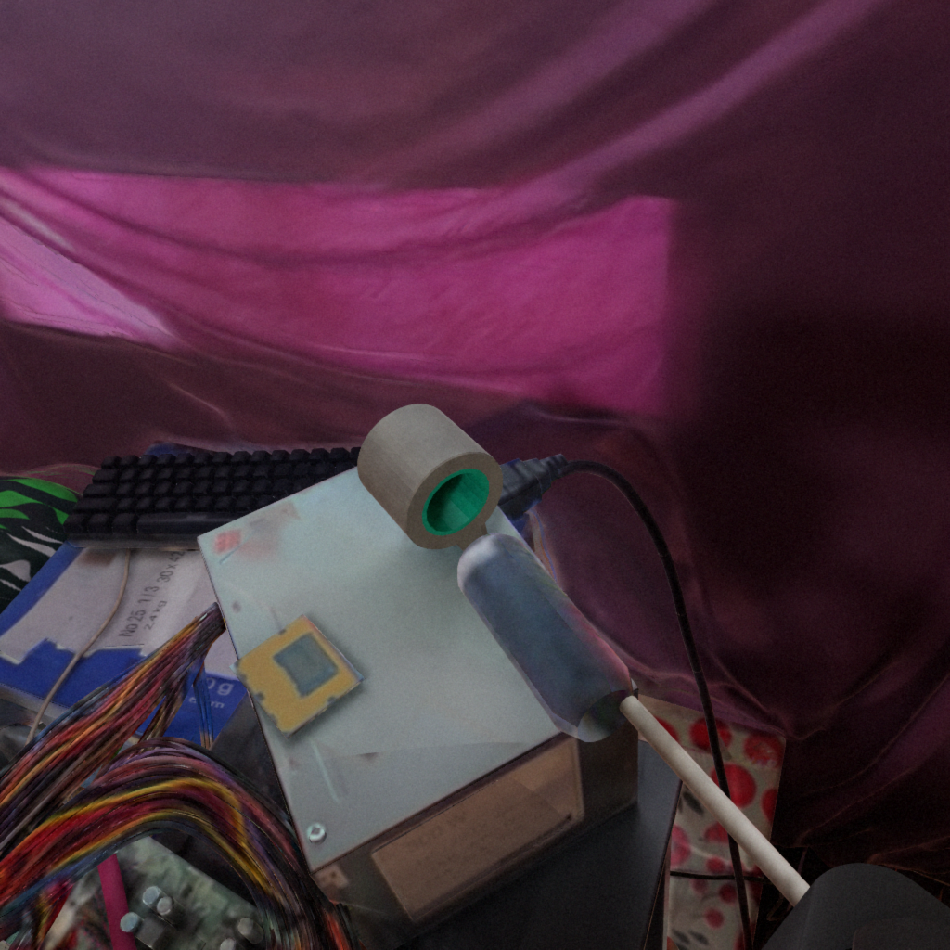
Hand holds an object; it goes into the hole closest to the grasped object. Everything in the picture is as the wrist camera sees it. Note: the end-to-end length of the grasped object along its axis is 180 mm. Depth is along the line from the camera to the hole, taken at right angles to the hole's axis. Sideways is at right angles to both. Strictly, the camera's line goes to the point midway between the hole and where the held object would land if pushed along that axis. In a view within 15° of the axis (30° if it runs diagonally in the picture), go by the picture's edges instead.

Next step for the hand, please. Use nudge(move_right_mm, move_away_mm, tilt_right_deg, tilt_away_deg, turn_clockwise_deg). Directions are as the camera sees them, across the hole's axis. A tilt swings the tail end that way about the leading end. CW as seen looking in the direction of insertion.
nudge(5.6, 14.2, 3, 7, 0)
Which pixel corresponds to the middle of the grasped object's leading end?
(484, 557)
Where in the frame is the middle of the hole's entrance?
(456, 502)
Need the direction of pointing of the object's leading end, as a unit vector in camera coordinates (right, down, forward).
[-0.46, -0.50, 0.74]
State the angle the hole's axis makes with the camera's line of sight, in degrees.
50
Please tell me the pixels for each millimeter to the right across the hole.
3.0
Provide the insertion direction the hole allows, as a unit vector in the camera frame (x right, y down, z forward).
[-0.56, -0.52, 0.65]
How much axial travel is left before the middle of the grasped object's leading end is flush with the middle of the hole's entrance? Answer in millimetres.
34.0 mm
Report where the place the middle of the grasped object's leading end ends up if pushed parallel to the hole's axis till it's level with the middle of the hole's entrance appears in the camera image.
(423, 494)
